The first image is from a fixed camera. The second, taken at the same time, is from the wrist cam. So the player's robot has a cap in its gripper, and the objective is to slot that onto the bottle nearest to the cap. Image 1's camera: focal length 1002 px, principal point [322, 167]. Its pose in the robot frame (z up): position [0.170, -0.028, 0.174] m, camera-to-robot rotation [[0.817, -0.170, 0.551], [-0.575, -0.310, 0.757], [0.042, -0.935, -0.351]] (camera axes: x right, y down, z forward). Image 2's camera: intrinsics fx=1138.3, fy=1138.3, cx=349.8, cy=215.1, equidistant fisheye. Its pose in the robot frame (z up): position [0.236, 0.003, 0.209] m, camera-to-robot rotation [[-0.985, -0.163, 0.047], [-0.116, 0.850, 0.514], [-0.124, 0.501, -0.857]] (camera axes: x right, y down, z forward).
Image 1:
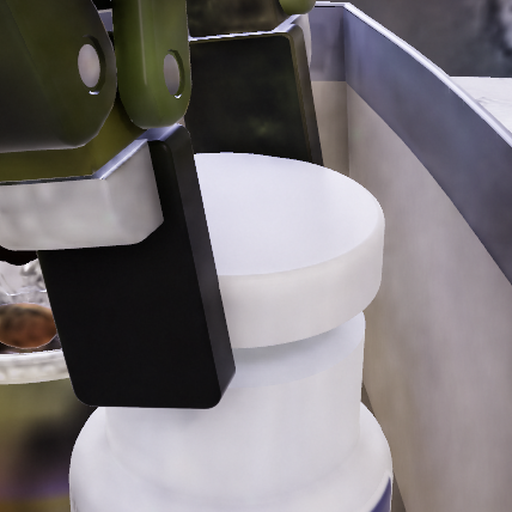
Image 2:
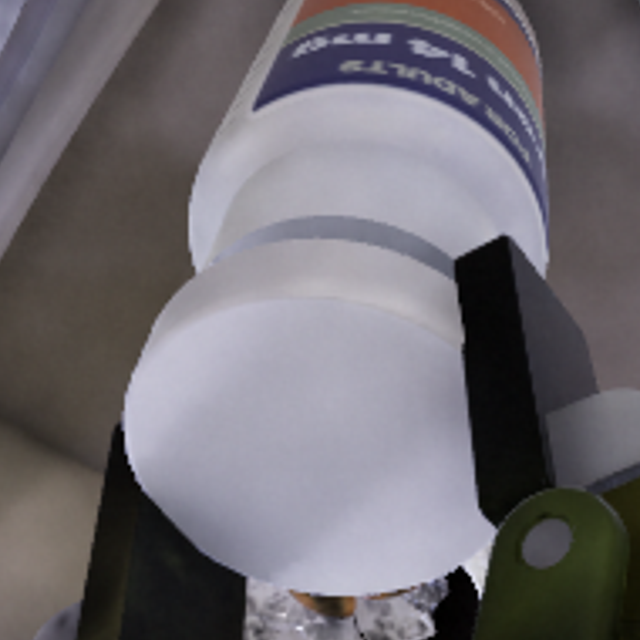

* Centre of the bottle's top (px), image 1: [234, 314]
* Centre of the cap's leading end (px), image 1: [230, 268]
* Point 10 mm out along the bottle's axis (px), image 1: [235, 256]
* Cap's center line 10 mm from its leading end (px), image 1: [230, 209]
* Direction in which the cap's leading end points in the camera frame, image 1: [-0.04, 0.93, 0.37]
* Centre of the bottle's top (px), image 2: [341, 357]
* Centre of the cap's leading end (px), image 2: [331, 404]
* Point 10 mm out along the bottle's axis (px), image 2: [330, 408]
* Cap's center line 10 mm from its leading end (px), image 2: [320, 459]
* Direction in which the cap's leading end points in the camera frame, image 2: [0.11, -0.49, 0.86]
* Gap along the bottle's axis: 7.3 mm
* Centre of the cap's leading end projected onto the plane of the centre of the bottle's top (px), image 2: [339, 368]
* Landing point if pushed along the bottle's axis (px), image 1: [229, 310]
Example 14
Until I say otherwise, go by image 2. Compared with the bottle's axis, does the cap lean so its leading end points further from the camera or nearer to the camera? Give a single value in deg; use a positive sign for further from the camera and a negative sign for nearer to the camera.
1
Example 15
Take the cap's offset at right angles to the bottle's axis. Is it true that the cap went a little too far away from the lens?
Yes
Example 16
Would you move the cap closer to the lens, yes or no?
Yes
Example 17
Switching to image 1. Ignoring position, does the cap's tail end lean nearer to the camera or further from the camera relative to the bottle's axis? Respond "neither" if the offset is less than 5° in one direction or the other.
neither
